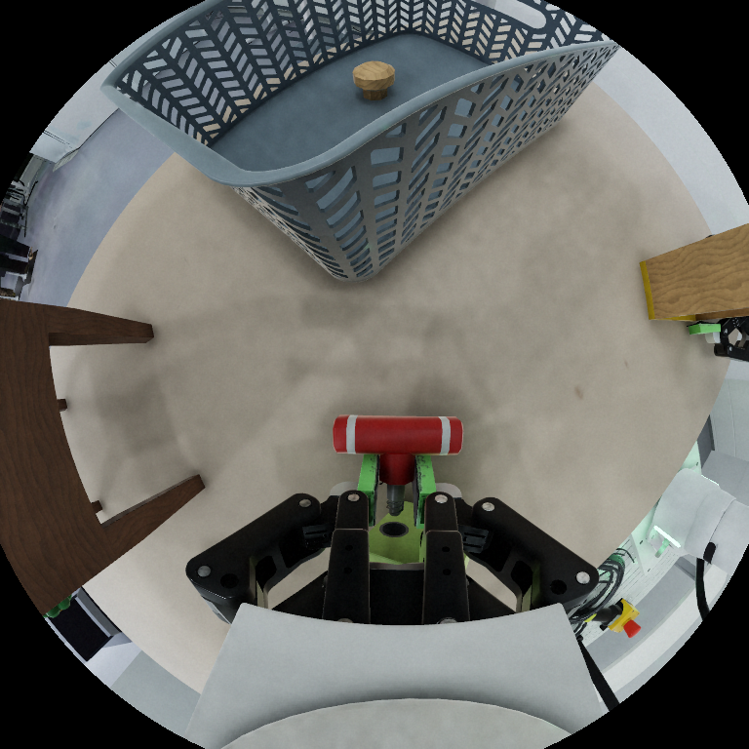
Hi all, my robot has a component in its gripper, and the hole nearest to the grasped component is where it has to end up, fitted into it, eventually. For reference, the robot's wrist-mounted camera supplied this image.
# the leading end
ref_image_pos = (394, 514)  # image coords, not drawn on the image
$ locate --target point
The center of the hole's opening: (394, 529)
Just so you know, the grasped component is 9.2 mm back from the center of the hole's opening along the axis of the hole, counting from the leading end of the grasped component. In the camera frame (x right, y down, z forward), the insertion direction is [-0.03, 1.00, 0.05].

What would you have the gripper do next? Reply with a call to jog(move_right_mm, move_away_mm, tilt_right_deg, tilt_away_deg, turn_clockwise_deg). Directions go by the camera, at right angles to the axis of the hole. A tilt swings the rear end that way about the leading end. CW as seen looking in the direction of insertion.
jog(0.2, -1.8, 1, 0, 0)
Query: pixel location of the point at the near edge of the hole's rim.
(393, 535)
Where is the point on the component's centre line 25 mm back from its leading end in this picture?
(396, 474)
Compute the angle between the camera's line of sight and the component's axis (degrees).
58
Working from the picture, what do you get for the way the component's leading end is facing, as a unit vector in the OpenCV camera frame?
[-0.01, 1.00, 0.06]
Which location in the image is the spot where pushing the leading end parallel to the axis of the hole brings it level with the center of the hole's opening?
(393, 527)
